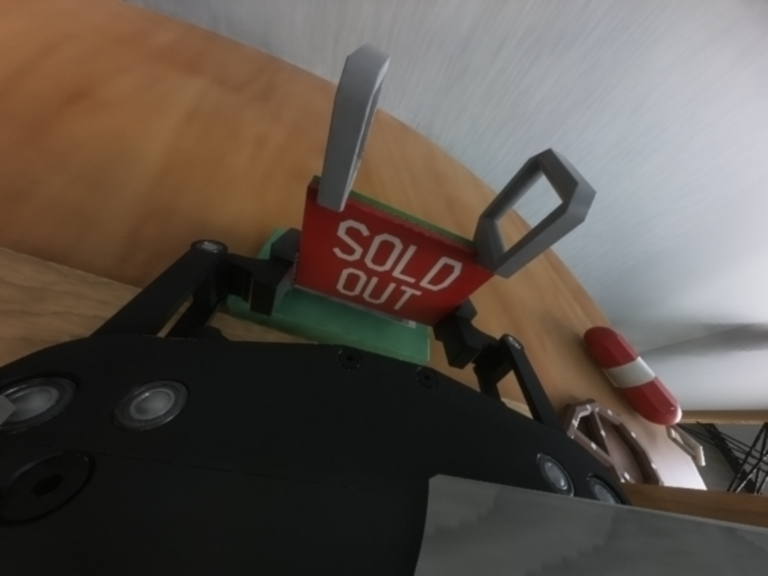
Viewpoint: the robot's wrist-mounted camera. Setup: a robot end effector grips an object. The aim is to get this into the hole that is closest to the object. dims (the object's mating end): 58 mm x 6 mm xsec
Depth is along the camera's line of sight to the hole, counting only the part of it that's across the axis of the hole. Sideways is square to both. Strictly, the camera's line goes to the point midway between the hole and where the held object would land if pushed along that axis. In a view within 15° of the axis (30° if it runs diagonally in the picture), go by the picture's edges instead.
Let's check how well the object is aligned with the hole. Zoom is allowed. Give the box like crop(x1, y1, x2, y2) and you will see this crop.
crop(150, 130, 510, 490)
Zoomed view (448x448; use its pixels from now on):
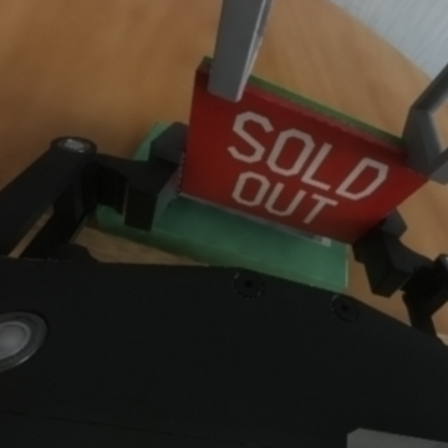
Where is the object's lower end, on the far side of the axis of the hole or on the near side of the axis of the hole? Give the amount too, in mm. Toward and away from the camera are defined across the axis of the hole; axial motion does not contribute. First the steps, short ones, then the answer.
Leading end at [272, 213], hole at [249, 210]
Gap along the axis ≈ 8.3 mm
Pushed straight in, it lands at [264, 224]
Its miss has a component of 4.6 px to the near side
Scale that way ≈ 2.38 px/mm
Offset = 4.6 / 2.38 = 1.9 mm
=> 1.9 mm to the near side
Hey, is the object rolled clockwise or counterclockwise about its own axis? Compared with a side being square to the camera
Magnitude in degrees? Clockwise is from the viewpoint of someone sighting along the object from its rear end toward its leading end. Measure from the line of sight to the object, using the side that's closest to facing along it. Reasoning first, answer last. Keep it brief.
Across its leading end, its midline runs from [183, 185] to [350, 238]
Square to the camera, that would run from [196, 166] to [346, 259]
So it's rolled about 17° counterclockwise
=> 17° counterclockwise
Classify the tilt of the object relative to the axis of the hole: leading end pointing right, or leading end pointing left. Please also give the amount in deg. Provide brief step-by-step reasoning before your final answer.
Leading end at [272, 213]
50 mm back along its center line: [351, 85]
If it were straight, that would be at [359, 91]
The difference has a component of 9.5 px left
At about 5.07 px/mm, that's 9.5 / 5.07 = 1.9 mm
Its rear end leans asin(1.9 / 50) = 2° that way, so its leading end points right
=> 2° right
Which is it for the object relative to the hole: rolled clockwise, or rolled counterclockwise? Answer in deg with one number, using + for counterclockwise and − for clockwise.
1
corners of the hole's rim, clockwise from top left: [168, 173], [323, 228], [322, 243], [160, 188]
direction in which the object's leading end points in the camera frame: [-0.36, 0.55, 0.75]
